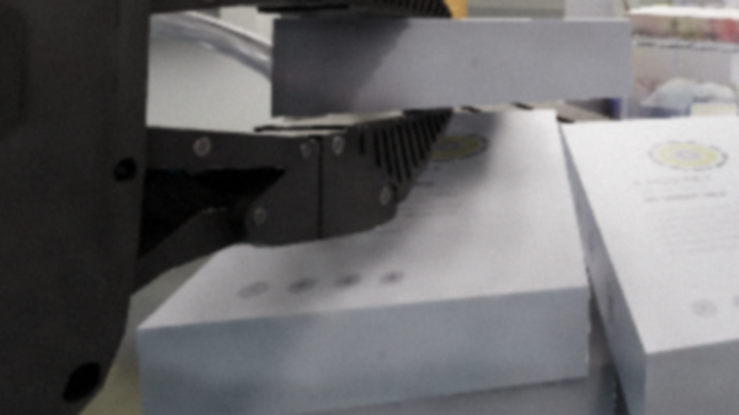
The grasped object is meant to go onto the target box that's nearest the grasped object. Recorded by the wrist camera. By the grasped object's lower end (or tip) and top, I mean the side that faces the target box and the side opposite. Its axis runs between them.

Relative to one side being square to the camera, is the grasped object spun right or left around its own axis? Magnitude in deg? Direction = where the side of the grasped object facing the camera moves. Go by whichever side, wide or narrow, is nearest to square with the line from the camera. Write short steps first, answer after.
Across its lower end, its midline runs from (319, 100) to (563, 88)
Square to the camera, that would run from (321, 99) to (565, 88)
So it's rolled about 4° right
Final answer: Right, 4°
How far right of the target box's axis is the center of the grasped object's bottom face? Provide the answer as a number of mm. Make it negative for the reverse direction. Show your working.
Lower end at (451, 93), target box at (437, 170)
Gap along the axis ≈ 27.8 mm
Pushed straight on, it lands at (452, 148)
Its miss has a component of 15.2 px right
Scale that way ≈ 2.27 px/mm
Offset = 15.2 / 2.27 = 6.7 mm
Final answer: 6.7
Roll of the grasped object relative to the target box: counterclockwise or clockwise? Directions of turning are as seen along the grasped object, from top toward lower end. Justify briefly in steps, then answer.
Across its lower end, its midline runs from (319, 100) to (563, 88)
Matched to the target box, that would run from (326, 98) to (567, 89)
So it's rolled about 12° counterclockwise
Final answer: Counterclockwise
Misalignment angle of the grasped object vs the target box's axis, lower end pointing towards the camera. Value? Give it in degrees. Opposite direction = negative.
11
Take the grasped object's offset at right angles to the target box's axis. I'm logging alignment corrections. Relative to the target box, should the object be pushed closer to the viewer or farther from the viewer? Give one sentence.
It should be pushed closer to the viewer.
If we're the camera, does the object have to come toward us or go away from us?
toward us
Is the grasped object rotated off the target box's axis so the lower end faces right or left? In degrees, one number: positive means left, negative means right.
0
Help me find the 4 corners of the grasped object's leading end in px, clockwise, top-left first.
(270, 118), (342, 92), (526, 83), (634, 96)
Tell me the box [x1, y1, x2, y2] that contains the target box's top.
[132, 109, 591, 330]
